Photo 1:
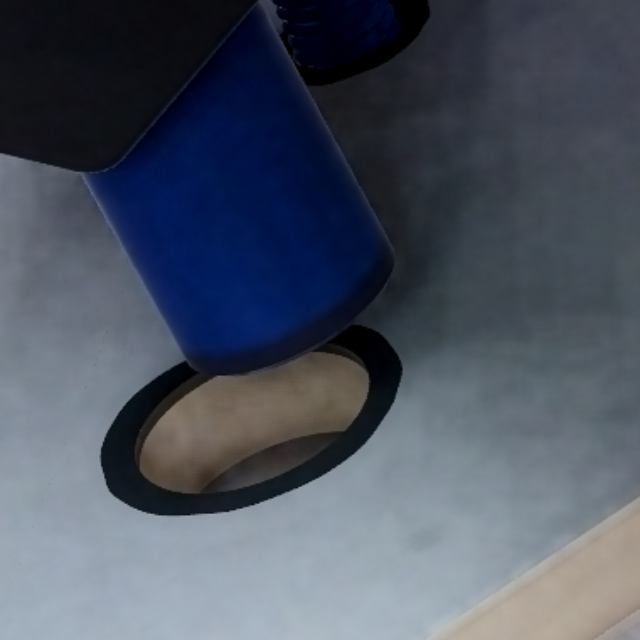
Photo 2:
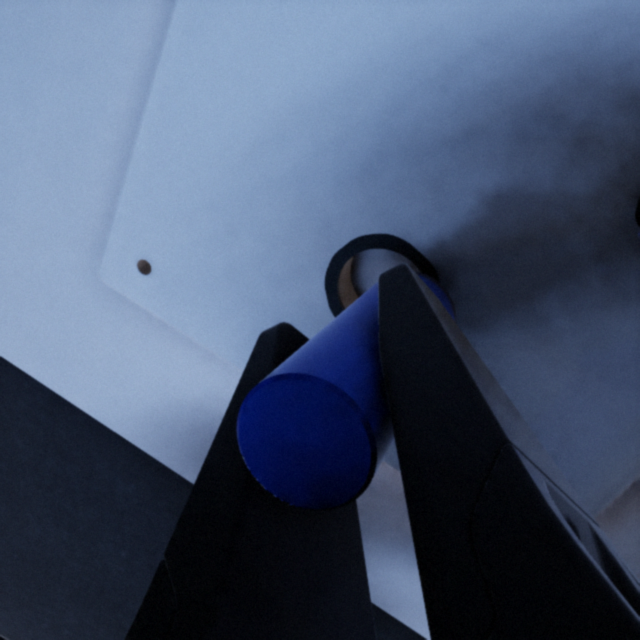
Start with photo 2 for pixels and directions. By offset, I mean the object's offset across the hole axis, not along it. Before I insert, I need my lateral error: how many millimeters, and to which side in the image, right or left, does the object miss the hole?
6.4 mm, right
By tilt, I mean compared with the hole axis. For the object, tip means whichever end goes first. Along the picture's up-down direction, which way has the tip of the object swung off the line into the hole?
Downward
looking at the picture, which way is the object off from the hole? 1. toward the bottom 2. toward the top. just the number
1
